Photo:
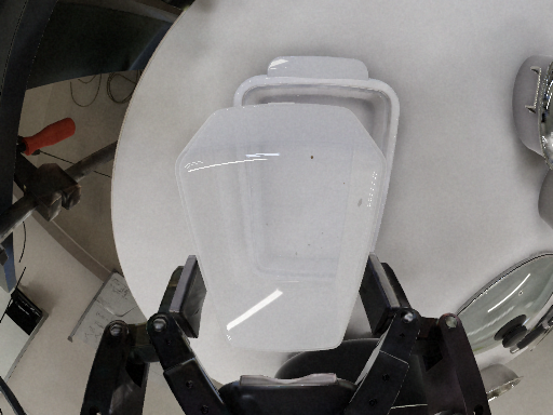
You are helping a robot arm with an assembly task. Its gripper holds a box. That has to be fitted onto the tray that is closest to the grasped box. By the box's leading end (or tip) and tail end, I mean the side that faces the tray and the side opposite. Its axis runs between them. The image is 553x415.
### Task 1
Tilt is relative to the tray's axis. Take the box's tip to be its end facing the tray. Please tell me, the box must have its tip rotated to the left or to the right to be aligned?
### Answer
To the right.
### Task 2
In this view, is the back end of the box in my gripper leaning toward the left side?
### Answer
No
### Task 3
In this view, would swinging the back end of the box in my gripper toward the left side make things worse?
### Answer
No
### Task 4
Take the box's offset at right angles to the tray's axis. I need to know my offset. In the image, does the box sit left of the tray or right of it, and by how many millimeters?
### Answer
Left of it, 20.0 mm
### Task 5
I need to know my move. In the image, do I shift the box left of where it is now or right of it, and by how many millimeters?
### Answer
Right of it, 20.0 mm
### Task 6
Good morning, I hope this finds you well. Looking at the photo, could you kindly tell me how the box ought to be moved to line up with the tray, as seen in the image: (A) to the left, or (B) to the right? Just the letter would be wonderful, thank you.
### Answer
B
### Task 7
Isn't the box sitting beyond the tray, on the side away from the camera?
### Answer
Yes
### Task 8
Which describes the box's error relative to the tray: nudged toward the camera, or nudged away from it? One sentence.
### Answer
It's nudged away from the camera.
